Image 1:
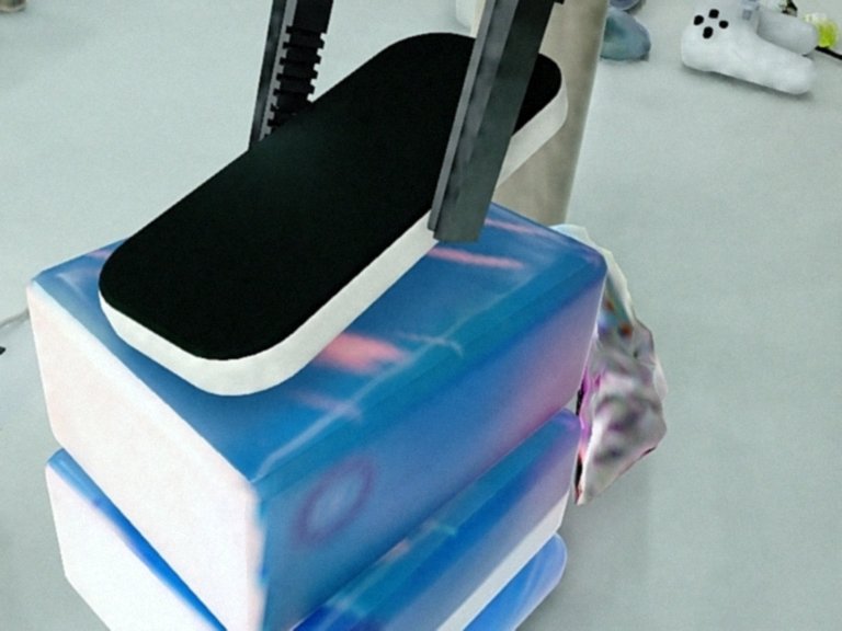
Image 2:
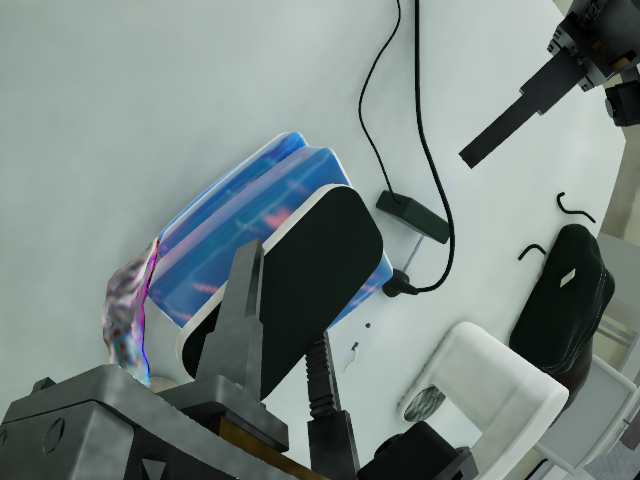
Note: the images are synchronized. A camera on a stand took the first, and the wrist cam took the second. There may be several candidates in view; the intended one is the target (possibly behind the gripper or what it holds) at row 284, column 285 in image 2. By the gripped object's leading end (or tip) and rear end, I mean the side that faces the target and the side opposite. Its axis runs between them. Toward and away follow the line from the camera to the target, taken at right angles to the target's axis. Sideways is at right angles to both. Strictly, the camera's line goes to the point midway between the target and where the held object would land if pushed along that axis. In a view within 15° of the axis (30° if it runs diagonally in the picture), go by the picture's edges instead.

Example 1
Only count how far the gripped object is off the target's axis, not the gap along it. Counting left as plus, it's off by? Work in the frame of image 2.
2.9 mm
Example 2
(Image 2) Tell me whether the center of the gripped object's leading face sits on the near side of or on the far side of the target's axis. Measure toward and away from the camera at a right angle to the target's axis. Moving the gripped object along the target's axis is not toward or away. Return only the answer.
near side
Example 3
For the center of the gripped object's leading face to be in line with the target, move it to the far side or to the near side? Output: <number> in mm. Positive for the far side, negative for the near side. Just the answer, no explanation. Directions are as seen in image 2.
7.1
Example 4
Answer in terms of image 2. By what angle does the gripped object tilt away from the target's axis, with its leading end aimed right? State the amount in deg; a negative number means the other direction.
-17.8
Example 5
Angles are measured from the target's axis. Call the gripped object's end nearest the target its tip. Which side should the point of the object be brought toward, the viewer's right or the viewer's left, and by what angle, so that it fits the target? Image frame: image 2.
The viewer's right, 17.8°
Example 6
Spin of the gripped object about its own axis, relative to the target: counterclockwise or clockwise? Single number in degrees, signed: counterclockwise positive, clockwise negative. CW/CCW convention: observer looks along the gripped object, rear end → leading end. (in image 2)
0.4
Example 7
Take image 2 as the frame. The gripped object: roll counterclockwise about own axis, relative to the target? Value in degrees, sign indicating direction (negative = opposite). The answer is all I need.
0.4
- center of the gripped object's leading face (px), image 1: [355, 207]
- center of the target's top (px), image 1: [327, 265]
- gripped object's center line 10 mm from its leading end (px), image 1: [346, 175]
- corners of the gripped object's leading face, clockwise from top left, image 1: [90, 323], [426, 62], [591, 104], [250, 423]
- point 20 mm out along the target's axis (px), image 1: [330, 199]
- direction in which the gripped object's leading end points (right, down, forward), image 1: [0.18, 0.71, 0.68]
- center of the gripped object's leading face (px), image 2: [284, 291]
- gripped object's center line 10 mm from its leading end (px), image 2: [294, 297]
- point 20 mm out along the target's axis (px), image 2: [294, 298]
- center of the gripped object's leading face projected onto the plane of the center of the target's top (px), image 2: [276, 276]
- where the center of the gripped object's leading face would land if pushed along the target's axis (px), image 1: [351, 275]
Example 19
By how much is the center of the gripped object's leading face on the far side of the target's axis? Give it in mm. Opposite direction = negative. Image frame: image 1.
-4.0
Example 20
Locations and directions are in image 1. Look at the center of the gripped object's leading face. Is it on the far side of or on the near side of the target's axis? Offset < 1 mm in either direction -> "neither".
near side
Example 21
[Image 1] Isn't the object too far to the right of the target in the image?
Yes
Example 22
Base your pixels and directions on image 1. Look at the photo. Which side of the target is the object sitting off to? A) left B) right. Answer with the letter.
B
